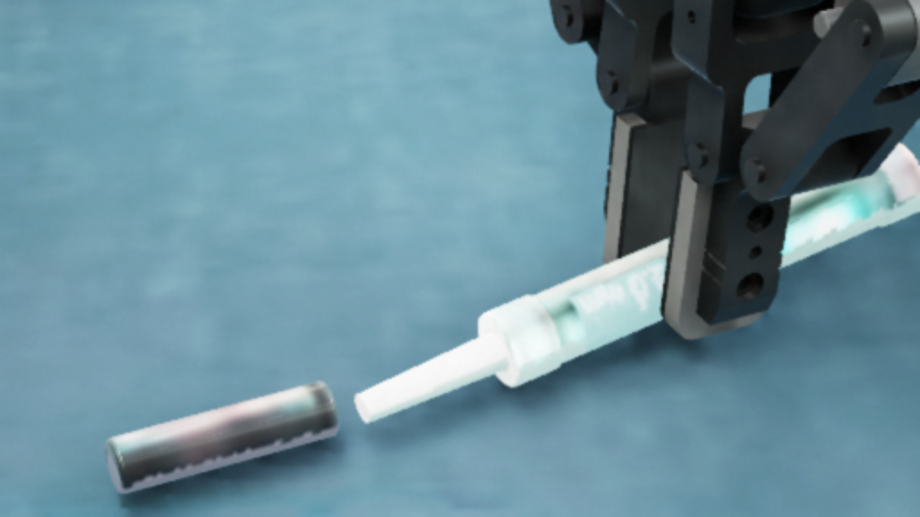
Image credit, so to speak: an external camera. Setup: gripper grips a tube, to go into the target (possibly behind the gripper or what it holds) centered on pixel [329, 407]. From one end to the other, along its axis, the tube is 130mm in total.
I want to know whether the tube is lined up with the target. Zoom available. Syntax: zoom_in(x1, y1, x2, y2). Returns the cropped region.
zoom_in(320, 280, 530, 490)
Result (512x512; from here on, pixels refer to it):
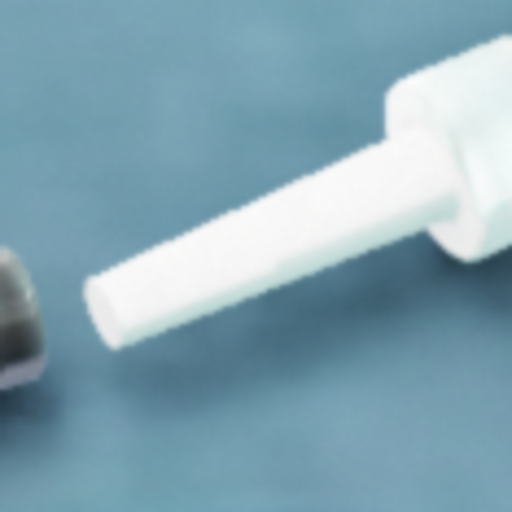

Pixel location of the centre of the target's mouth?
(23, 311)

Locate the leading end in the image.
(103, 314)

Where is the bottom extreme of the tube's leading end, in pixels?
(117, 349)

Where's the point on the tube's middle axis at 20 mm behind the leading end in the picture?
(318, 221)

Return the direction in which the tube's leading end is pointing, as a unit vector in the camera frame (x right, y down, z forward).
[-0.86, 0.36, -0.36]

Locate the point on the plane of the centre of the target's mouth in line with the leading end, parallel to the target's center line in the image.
(39, 331)

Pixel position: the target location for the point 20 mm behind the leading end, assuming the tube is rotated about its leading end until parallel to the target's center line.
(332, 251)

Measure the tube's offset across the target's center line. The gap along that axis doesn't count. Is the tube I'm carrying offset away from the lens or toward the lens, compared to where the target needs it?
It's offset toward the lens.

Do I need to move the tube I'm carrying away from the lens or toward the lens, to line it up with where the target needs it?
I need to move it away from the lens.

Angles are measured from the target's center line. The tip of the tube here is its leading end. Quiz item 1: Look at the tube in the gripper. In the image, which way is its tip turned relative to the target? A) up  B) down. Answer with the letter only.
B

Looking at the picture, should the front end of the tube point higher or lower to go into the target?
higher

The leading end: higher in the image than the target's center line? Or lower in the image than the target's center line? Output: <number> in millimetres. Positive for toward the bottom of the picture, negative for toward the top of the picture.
+1.9
